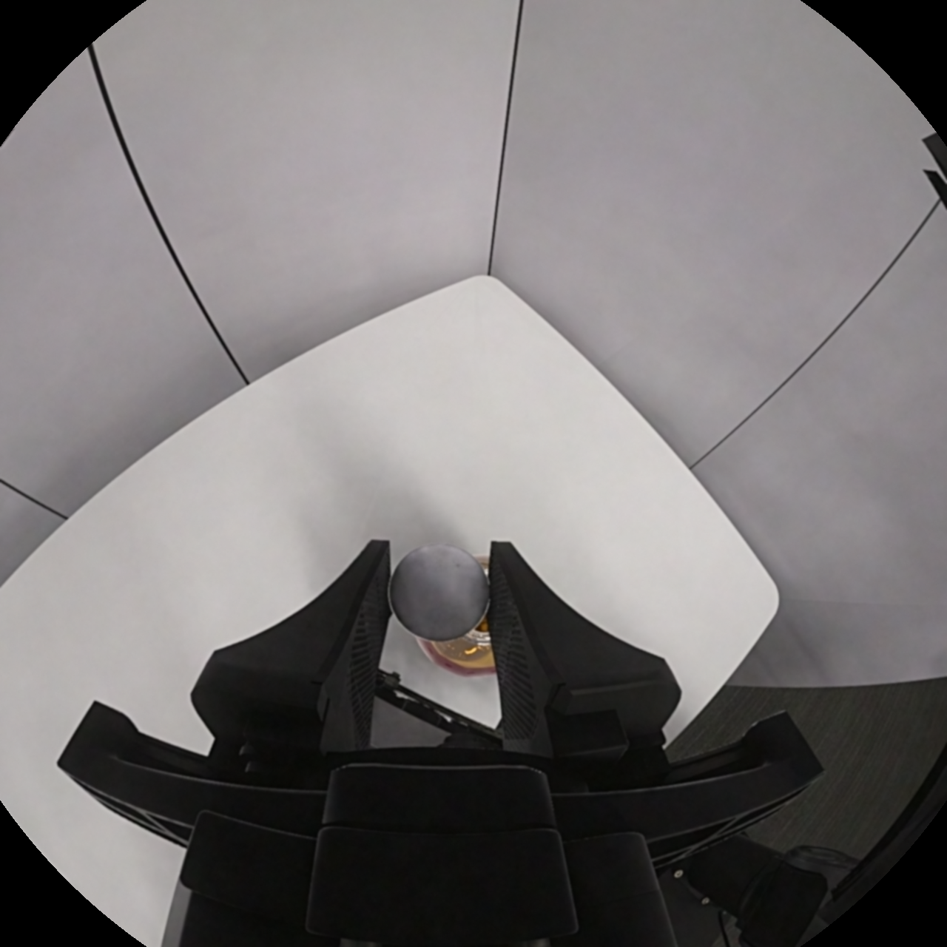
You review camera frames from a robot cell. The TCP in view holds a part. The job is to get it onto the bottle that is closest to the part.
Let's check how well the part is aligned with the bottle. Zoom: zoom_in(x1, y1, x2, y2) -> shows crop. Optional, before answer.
zoom_in(330, 470, 570, 710)
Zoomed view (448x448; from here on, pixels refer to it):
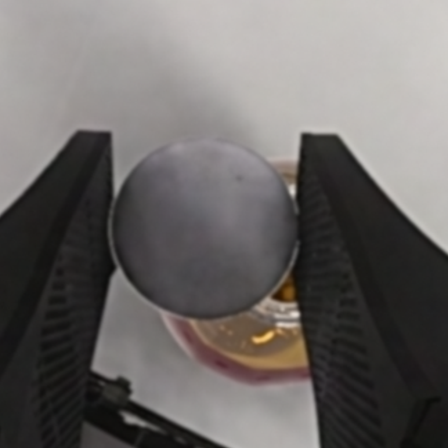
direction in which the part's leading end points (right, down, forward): [-0.05, 0.41, 0.91]
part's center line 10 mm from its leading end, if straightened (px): (204, 227)
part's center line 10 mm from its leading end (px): (204, 227)

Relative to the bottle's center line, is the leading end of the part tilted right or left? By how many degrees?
0°
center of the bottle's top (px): (294, 246)
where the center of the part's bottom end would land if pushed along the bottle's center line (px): (207, 243)
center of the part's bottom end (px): (206, 235)

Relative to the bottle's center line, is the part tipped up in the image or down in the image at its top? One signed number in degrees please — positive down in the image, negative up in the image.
0
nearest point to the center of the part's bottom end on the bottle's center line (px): (302, 238)

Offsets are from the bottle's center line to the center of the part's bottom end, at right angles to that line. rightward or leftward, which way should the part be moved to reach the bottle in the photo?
rightward

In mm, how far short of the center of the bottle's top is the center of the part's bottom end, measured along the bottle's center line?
Can't tell exactly when looking along the axis: roughly 4 to 19 mm. A look from the side would help.
